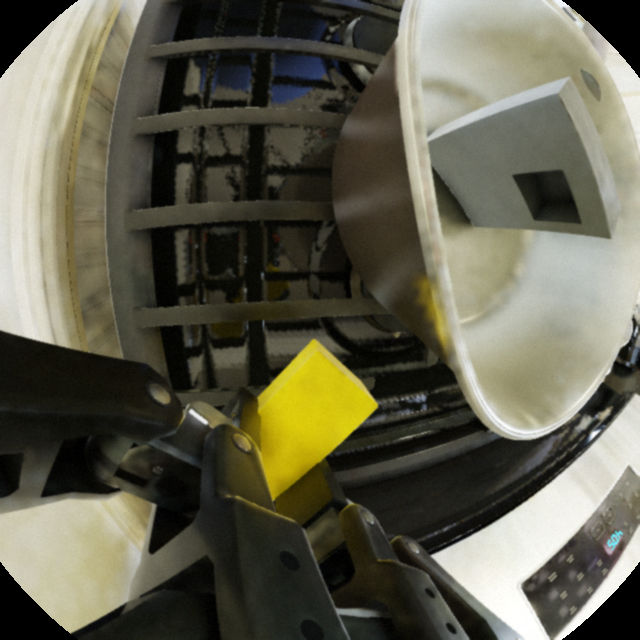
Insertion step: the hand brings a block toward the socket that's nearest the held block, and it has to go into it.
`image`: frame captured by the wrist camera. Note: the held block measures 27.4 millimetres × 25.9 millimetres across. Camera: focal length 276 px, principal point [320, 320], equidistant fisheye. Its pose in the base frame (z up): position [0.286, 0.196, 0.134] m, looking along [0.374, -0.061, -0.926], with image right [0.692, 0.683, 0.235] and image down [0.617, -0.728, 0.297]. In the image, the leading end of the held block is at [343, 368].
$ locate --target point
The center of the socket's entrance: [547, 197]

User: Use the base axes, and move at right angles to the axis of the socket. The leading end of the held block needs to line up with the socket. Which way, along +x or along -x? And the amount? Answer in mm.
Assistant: 16 mm +x

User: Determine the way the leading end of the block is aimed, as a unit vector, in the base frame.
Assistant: [0.02, 1.00, -0.05]

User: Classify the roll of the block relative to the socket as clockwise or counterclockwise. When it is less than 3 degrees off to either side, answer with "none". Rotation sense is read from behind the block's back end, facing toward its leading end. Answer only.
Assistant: Counterclockwise

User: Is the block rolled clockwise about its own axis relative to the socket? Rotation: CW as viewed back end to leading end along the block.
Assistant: No

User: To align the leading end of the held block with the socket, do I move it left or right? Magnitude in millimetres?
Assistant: 19 mm right

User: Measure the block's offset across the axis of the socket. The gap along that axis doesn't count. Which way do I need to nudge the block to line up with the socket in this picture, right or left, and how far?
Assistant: Right, 19 mm

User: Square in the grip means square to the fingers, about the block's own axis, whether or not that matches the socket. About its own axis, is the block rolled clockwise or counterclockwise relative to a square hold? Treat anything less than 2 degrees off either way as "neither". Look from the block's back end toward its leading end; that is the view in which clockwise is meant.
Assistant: Counterclockwise

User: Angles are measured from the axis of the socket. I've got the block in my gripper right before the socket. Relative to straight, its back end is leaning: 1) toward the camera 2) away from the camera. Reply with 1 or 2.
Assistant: 1

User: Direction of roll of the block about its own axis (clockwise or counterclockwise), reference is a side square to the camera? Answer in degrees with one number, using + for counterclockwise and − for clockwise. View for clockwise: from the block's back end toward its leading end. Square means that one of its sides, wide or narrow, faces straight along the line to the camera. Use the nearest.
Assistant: -15

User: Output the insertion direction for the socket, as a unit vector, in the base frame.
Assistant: [0.00, 1.00, 0.00]

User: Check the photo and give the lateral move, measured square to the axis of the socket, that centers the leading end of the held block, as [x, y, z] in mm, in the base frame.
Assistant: [15.8, 0.0, 10.0]
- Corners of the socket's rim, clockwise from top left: [511, 174], [562, 169], [582, 224], [534, 220]
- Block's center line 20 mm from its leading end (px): [303, 409]
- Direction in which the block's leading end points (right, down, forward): [0.69, -0.73, -0.01]
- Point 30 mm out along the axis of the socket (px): [520, 240]
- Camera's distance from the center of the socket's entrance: 13.8 cm
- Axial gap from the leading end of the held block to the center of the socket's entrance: 112 mm
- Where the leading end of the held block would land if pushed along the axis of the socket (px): [515, 168]
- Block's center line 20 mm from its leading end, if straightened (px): [303, 408]
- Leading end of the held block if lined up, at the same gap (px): [382, 406]
